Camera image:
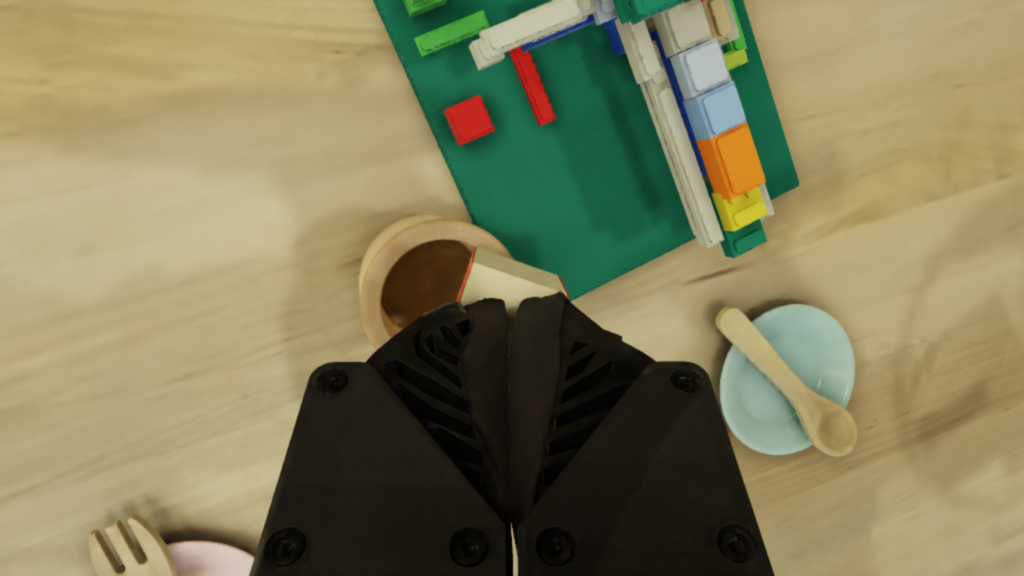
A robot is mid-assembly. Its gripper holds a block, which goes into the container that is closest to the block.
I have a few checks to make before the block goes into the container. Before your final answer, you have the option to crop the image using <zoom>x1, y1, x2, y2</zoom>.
<zoom>260, 40, 660, 440</zoom>
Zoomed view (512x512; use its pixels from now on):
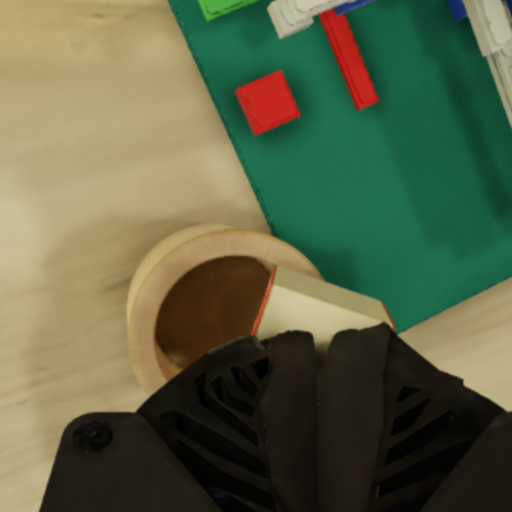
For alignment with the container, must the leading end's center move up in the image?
No
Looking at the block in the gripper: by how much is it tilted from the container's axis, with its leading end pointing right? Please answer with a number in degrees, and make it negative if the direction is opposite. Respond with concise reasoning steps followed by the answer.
Leading end at (311, 334)
10 mm back along its center line: (311, 343)
If it were straight, that would be at (320, 340)
The difference has a component of 8.5 px left
At about 3.86 px/mm, that's 8.5 / 3.86 = 2.2 mm
Its rear end leans asin(2.2 / 10) = 13° that way, so its leading end points right
Final answer: 13
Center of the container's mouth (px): (236, 335)
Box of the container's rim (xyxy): [155, 255, 314, 413]
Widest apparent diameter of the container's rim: 162 px
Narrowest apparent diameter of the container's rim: 156 px
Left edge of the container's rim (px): (154, 339)
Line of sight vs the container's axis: 12 degrees
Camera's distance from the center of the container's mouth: 21.6 cm
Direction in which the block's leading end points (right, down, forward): [-0.02, -0.21, 0.98]
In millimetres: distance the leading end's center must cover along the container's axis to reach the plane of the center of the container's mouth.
Can't tell exactly when looking along the axis: probably 1 to 23 mm. A look from the side would help.
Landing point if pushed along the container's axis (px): (300, 326)
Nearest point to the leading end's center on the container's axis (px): (243, 344)
